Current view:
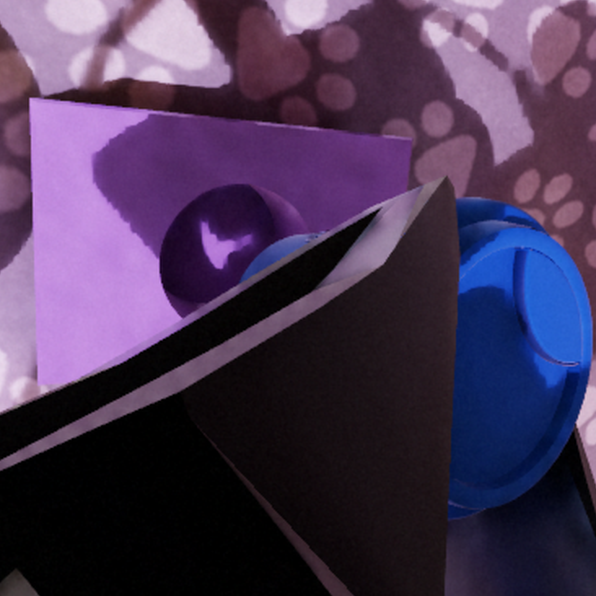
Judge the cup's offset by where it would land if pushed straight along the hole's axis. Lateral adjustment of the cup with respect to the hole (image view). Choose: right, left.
Left
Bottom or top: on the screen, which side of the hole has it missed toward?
bottom
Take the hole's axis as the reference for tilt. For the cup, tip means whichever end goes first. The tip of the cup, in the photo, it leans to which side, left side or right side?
left
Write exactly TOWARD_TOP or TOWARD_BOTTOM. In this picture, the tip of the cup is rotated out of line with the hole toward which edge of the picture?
TOWARD_BOTTOM
